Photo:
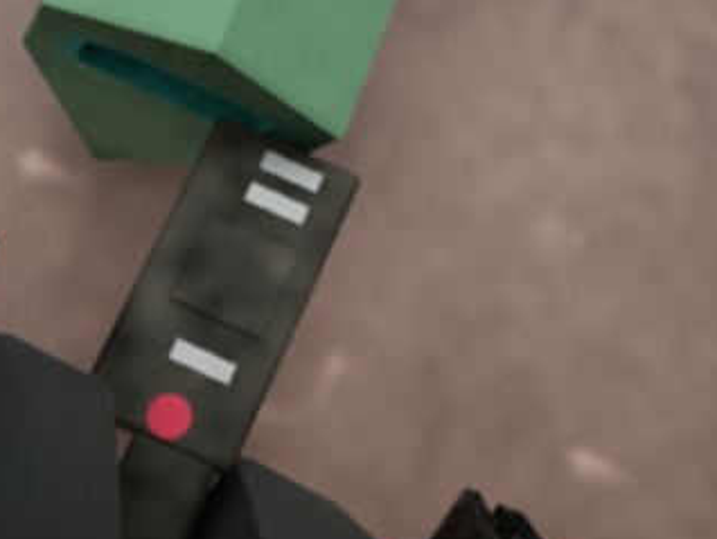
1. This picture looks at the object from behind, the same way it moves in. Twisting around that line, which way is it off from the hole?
Counterclockwise.

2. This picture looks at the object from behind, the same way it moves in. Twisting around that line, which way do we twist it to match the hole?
Clockwise.

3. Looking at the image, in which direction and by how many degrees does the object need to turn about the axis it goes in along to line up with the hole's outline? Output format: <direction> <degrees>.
clockwise 14

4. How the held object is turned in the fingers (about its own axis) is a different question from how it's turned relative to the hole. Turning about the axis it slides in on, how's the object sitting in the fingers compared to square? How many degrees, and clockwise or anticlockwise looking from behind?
15 degrees anticlockwise

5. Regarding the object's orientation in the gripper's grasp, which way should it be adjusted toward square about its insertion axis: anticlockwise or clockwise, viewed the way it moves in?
Clockwise

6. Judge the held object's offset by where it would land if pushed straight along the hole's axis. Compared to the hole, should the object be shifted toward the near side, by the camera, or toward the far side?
Toward the near side, 1.9 mm.

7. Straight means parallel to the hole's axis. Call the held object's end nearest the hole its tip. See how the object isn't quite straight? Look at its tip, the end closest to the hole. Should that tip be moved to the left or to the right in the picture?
Left

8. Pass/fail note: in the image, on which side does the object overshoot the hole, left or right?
Right

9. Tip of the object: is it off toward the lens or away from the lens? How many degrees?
Away from the lens, 6°

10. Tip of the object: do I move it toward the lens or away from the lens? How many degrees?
Toward the lens, 6°
